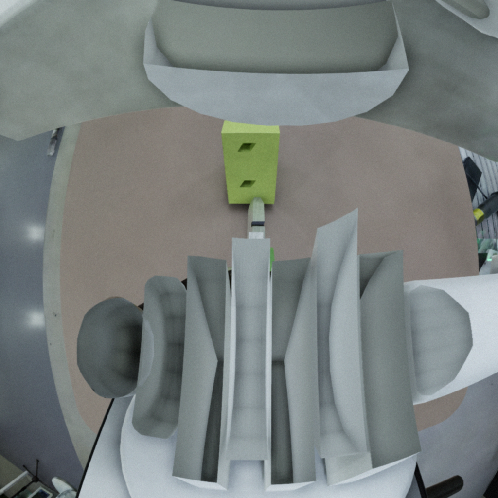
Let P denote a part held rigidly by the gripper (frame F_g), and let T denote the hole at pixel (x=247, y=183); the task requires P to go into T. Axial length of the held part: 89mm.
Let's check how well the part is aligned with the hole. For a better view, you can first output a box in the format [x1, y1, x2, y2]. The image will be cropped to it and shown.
[200, 160, 300, 260]
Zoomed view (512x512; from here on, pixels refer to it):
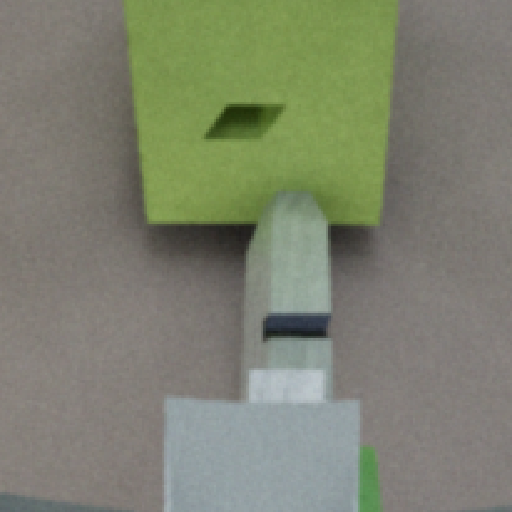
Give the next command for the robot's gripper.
Swing the part's tail end 7.0° to the far side, pivoting on its leading end. Shift the part 9 mm left and 19 mm to the near side. Then slide it straight in.
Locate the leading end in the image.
(287, 199)
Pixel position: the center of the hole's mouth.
(244, 122)
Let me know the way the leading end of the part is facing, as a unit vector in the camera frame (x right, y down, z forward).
[0.03, -0.75, 0.66]
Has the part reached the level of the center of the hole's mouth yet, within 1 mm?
Yes
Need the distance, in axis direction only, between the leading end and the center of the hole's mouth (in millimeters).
1 mm
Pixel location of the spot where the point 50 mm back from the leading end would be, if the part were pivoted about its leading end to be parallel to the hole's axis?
(283, 403)
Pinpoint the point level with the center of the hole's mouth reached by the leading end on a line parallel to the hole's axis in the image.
(287, 196)
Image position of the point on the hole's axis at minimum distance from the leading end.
(243, 125)
